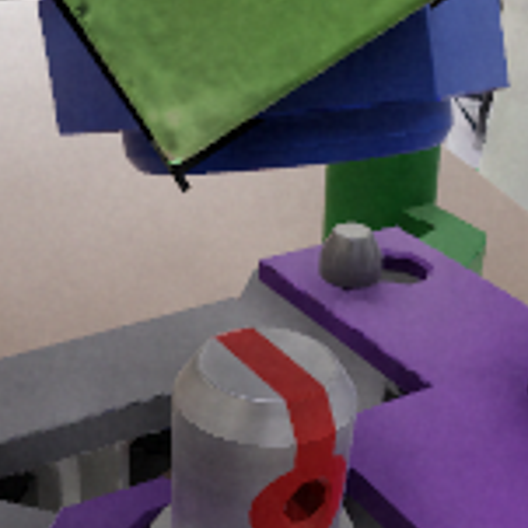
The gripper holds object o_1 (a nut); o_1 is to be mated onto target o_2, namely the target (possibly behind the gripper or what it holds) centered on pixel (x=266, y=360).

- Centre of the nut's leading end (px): (291, 154)
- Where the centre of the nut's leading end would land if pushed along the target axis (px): (284, 315)
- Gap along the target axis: 15 mm

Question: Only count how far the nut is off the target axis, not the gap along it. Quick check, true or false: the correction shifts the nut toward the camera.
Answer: True

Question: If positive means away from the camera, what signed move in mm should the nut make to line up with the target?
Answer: -8 mm
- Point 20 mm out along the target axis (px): (275, 130)
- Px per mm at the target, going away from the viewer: 6.2
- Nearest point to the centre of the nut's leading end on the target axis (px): (274, 187)
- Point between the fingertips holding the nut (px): (315, 82)

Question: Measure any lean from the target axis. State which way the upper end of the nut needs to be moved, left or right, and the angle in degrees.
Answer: Right, 8.3 degrees

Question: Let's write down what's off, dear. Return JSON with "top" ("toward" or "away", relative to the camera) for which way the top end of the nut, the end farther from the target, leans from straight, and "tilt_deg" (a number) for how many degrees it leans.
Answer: {"top": "away", "tilt_deg": 14.7}
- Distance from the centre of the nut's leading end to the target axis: 8 mm
